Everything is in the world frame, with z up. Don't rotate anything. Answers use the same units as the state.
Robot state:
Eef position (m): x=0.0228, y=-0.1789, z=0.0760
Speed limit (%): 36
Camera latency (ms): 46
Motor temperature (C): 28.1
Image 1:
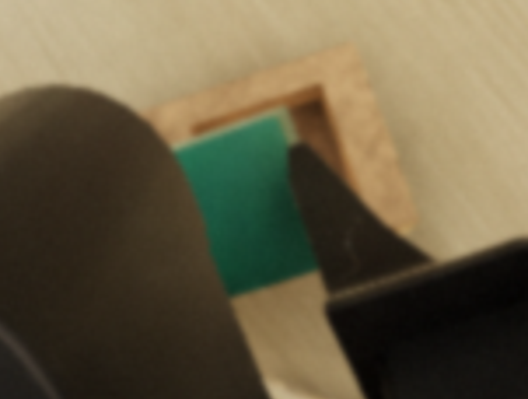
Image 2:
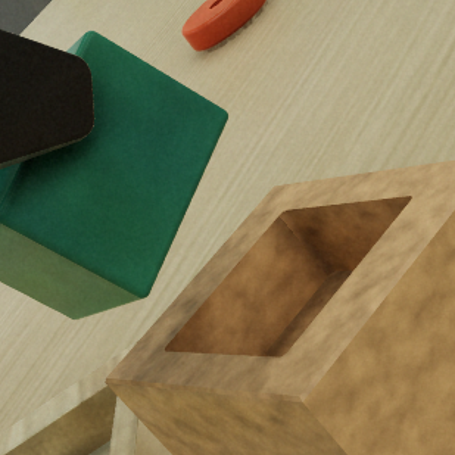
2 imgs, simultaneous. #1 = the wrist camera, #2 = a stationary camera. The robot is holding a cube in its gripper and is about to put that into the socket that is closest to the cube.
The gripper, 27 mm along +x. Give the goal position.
x=0.0498, y=-0.1789, z=0.0760
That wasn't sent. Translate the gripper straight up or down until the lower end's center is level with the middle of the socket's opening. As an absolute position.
x=0.0228, y=-0.1789, z=0.0572
